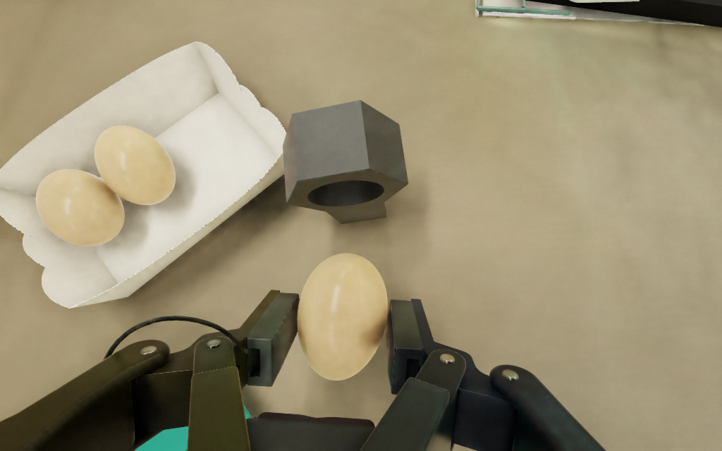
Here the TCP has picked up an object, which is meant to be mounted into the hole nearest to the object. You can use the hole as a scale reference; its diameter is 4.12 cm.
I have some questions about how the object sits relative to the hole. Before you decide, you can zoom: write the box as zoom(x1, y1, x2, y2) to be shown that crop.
zoom(160, 71, 540, 451)
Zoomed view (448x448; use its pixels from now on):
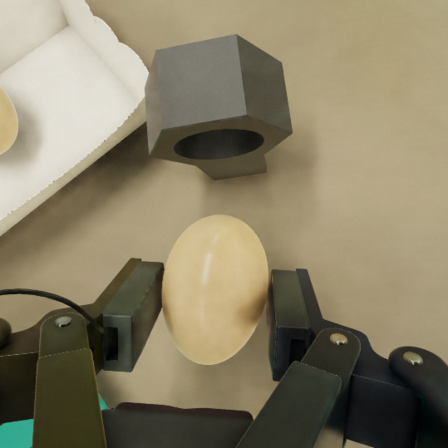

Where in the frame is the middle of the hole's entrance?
[219, 145]

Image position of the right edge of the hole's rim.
[264, 141]

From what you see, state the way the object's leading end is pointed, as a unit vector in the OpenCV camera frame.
[0.15, -0.99, -0.02]

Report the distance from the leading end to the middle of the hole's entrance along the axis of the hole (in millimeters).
33.9 mm

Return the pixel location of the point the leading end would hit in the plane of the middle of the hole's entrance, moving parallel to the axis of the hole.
[217, 136]

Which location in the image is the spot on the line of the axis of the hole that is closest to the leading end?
[227, 219]

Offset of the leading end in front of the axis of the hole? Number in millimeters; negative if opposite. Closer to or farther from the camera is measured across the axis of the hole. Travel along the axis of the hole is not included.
+13.1

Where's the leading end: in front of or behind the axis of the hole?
in front

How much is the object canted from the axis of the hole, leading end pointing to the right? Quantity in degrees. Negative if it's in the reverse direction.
+15

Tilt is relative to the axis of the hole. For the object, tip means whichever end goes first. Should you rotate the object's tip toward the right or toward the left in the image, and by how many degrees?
Toward the left, 15°

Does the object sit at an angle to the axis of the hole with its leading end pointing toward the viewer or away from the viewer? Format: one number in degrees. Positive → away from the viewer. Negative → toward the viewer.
-15

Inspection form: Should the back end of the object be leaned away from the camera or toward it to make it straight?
The back end should be leaned 15° toward the camera.
